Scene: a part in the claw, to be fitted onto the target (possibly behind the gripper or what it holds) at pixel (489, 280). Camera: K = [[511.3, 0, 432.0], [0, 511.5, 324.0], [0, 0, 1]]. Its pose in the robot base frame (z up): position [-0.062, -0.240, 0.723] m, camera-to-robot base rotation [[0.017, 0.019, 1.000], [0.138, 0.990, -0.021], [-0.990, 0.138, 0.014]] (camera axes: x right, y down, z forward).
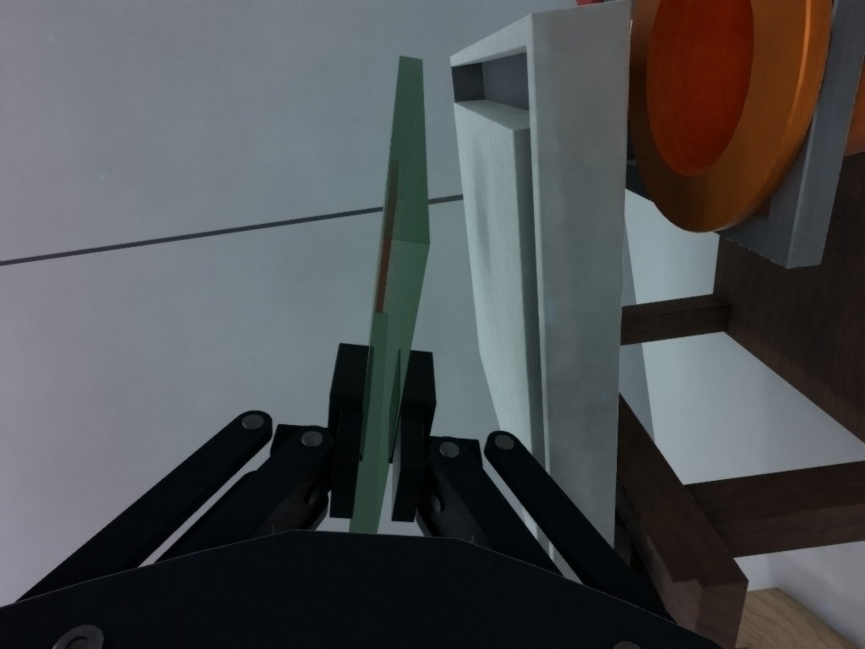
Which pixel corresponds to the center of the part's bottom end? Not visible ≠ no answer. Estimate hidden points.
(399, 290)
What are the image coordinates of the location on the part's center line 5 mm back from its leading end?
(381, 288)
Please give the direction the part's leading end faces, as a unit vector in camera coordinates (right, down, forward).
[0.99, 0.11, 0.12]
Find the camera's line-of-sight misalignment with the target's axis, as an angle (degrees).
84°
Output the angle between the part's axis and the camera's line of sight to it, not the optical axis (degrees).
87°
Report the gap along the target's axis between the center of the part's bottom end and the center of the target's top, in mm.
28 mm
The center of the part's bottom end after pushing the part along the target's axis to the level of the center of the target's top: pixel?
(500, 276)
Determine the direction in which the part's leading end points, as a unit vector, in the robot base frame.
[0.14, 0.24, -0.96]
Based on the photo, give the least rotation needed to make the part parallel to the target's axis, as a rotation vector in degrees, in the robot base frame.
[-14, 8, 0]
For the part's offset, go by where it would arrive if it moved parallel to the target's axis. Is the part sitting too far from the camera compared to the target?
No
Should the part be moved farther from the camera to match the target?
Yes
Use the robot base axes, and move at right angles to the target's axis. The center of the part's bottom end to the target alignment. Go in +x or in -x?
+x
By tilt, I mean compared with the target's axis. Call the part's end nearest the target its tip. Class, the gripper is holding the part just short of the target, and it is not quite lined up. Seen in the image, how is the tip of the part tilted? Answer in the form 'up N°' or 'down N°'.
down 15°
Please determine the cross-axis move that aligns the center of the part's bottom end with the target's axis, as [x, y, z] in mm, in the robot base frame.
[27.2, -1.8, 0.0]
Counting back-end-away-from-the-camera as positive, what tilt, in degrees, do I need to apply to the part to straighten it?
7 degrees
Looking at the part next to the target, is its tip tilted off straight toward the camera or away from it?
Its tip is tilted off away from the camera.
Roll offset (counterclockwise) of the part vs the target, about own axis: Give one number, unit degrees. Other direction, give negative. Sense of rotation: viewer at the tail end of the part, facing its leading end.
-15
